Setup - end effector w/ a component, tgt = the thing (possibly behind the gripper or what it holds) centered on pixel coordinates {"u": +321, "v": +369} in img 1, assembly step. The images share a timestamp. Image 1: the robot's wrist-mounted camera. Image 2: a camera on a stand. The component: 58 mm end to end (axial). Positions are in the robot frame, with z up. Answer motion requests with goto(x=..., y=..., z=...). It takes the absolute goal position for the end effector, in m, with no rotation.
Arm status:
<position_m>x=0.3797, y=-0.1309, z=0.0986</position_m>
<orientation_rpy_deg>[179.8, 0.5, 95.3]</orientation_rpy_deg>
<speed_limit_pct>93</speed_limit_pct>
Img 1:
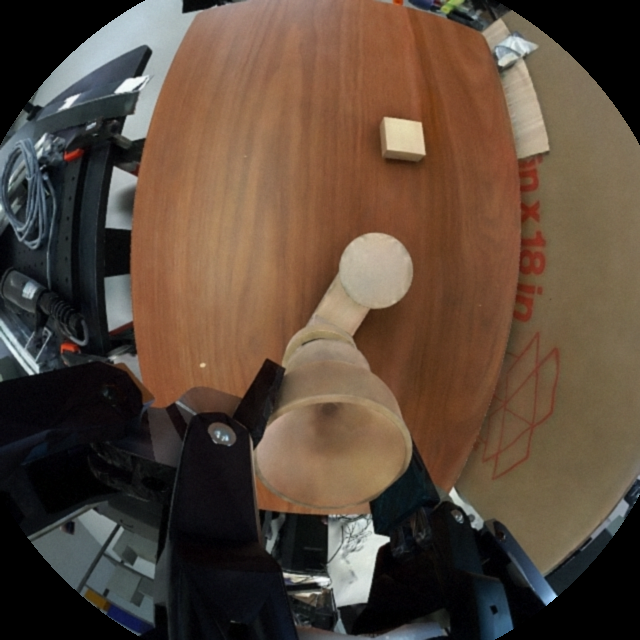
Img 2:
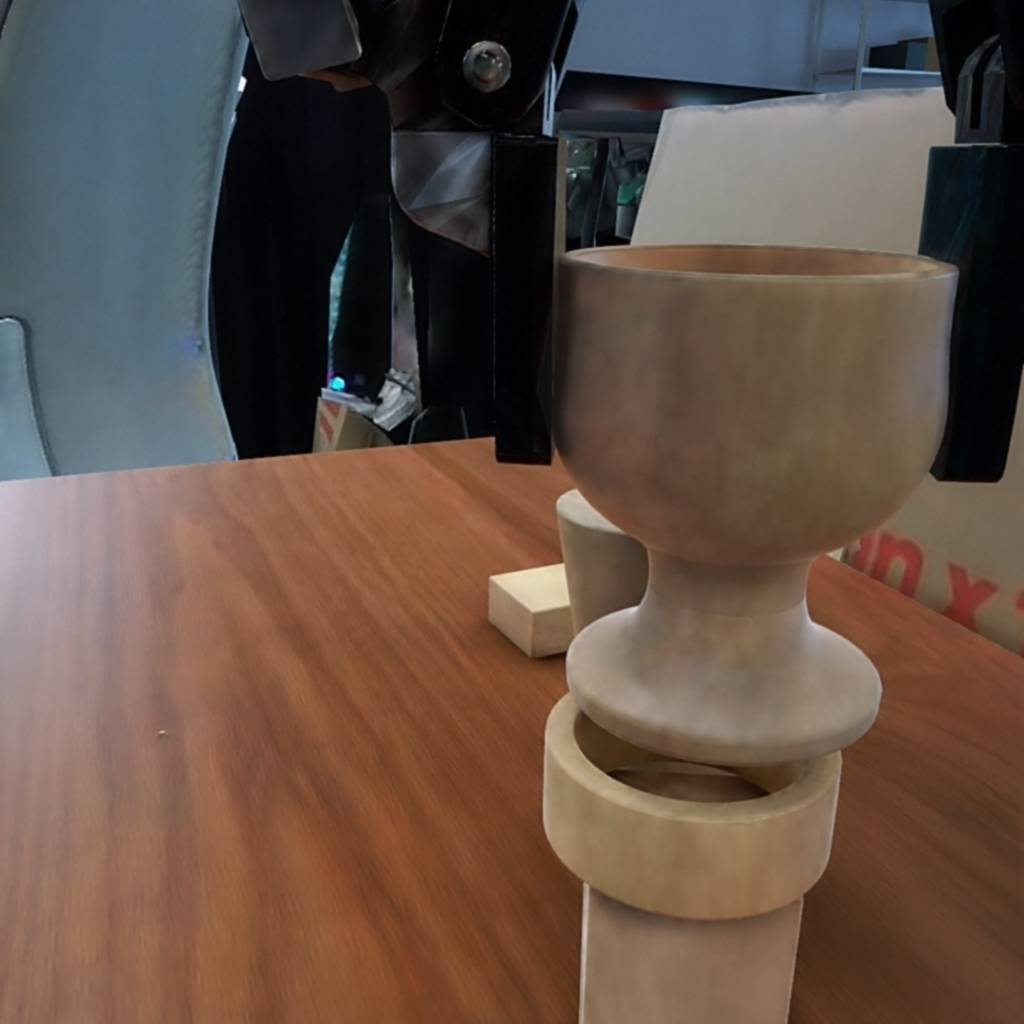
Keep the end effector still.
goto(x=0.3797, y=-0.1309, z=0.0986)
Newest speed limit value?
93%
